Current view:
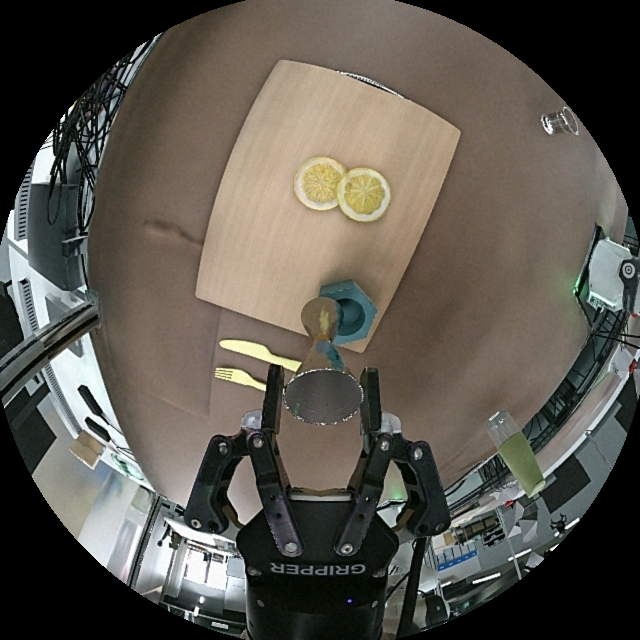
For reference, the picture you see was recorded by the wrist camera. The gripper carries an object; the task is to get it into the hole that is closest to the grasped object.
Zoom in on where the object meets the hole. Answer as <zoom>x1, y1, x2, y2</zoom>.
<zoom>200, 260, 410, 470</zoom>
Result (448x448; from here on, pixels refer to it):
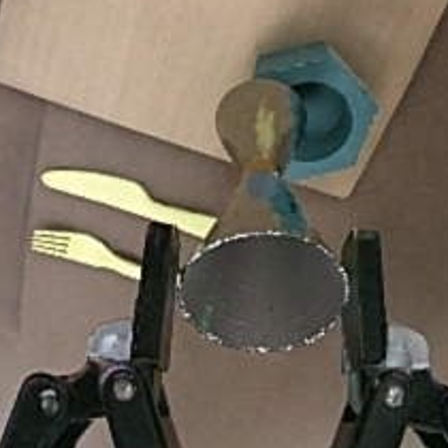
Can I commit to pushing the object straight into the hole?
Not yet. Shift the object 23.4 mm right and 9.7 mm to the far side. Then guide it straight in.
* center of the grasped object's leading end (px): (261, 122)
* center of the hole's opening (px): (309, 123)
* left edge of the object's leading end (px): (215, 128)
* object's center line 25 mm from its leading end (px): (261, 146)
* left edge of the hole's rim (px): (265, 129)
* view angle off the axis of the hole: 26°
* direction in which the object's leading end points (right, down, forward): [0.00, -0.43, 0.90]
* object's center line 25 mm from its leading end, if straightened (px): (261, 146)
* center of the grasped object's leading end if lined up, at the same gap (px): (311, 133)
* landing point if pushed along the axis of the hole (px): (261, 112)
